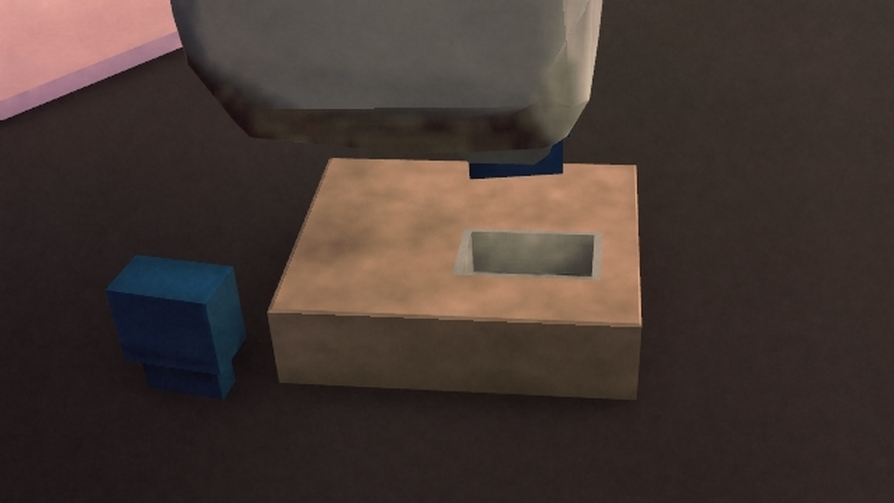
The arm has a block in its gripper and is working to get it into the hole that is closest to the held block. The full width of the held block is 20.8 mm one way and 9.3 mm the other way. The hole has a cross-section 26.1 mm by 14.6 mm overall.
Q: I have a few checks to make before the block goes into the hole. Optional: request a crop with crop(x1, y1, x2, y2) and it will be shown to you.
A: crop(440, 110, 710, 380)
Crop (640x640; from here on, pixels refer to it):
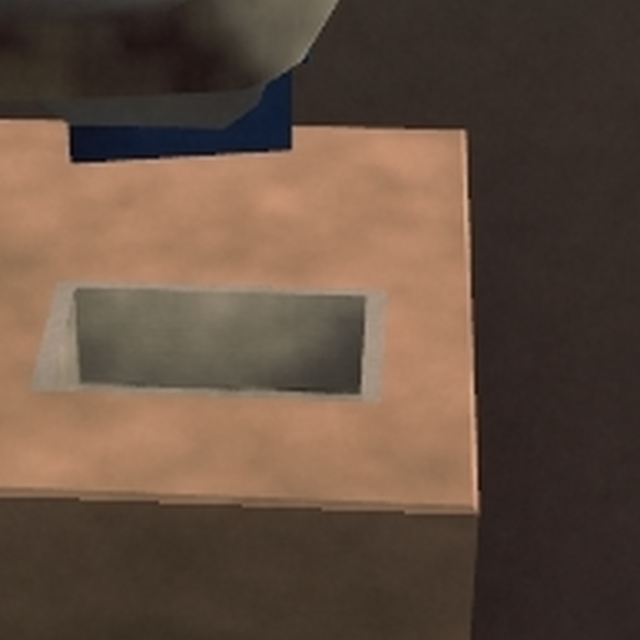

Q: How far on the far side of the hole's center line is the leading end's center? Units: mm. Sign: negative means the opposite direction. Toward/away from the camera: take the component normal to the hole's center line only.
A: -2

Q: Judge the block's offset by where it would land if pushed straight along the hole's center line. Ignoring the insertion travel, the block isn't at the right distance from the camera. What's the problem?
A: It's too close to the camera.

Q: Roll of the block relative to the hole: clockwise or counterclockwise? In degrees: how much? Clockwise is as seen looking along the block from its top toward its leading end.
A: counterclockwise, 6.8°
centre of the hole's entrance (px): (212, 339)
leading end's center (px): (180, 137)
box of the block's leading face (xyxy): [69, 111, 294, 164]
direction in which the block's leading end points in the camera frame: [0.07, 0.82, 0.57]
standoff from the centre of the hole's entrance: 21 mm
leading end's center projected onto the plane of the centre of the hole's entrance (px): (182, 350)
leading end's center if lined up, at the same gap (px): (211, 126)
